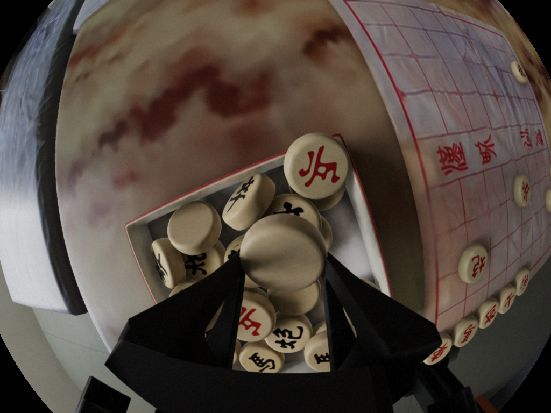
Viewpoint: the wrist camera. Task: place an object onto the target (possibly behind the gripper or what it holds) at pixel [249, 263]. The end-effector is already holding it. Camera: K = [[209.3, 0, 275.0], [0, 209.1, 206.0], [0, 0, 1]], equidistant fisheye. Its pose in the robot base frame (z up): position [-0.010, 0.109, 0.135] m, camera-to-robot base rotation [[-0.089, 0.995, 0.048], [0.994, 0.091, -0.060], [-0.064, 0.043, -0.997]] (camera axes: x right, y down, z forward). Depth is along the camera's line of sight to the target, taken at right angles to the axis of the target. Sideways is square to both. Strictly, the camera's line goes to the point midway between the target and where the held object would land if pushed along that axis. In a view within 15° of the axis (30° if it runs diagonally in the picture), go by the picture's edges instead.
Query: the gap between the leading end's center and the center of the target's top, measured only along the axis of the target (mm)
44.6
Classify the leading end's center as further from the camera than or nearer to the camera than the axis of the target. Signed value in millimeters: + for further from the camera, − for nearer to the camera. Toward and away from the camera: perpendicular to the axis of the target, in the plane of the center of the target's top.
-34.5
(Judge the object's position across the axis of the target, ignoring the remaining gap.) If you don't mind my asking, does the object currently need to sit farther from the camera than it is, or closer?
farther
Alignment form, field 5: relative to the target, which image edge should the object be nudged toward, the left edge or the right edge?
Left edge
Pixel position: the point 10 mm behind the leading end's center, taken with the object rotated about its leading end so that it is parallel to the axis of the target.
(284, 251)
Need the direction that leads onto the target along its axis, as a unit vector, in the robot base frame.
[0.00, 0.00, -1.00]
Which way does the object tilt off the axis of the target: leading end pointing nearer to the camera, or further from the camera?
Nearer
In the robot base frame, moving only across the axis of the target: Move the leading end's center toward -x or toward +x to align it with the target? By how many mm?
27.9 mm +x
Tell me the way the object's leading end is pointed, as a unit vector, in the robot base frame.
[-0.40, 0.00, -0.92]
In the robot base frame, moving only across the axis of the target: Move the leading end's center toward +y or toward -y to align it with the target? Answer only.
-y
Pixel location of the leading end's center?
(284, 247)
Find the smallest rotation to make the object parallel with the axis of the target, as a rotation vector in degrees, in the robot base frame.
[0, -23, 0]
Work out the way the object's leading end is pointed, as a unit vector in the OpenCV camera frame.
[0.09, -0.44, 0.90]
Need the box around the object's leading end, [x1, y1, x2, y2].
[246, 212, 323, 274]
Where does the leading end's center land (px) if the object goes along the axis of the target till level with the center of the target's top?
(285, 233)
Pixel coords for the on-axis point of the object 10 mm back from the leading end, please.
(283, 258)
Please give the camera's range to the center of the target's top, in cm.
17.2 cm
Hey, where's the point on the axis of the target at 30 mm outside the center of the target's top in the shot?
(241, 277)
